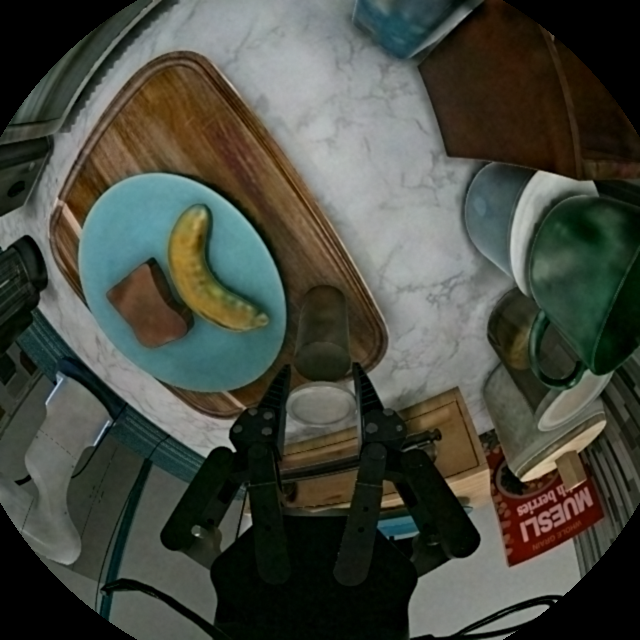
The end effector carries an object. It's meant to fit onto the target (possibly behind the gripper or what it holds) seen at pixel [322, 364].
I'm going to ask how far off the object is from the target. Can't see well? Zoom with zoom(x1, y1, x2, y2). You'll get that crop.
zoom(250, 340, 370, 460)
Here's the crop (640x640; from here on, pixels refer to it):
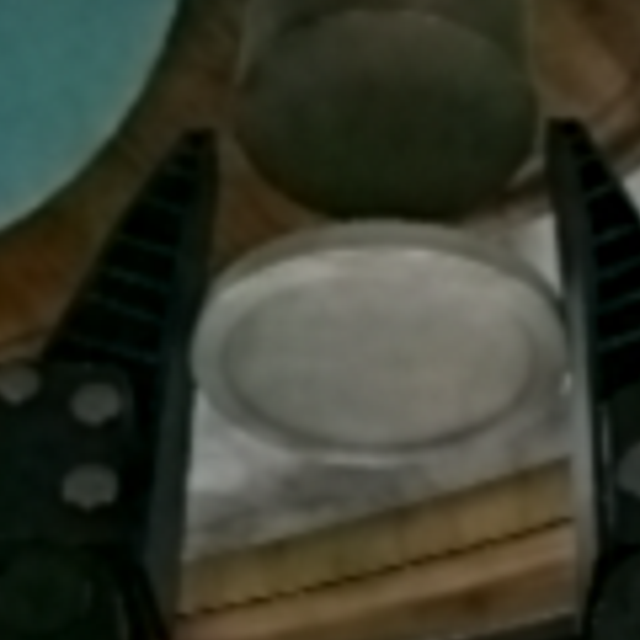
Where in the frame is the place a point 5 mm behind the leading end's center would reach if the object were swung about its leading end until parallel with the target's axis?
[379, 373]
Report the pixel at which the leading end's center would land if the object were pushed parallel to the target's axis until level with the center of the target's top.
[387, 154]
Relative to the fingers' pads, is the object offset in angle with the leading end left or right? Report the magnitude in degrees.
Can't tell exactly from this view: somewhere between 15° left and 13° right. I'd look again from closer, or from another side.
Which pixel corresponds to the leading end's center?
[381, 337]
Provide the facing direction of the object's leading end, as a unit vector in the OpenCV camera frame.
[0.01, -0.58, 0.82]
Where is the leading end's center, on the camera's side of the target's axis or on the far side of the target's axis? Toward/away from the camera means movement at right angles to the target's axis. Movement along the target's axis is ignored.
far side
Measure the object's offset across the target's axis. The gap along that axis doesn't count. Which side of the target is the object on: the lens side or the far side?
the far side
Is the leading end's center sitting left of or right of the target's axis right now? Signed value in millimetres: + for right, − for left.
0.6
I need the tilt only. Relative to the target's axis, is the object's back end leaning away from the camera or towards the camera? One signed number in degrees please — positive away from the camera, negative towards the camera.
0
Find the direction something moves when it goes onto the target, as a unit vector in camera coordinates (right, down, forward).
[0.03, -0.57, 0.82]
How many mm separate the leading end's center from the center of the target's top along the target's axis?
29.2 mm
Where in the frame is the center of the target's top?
[384, 129]
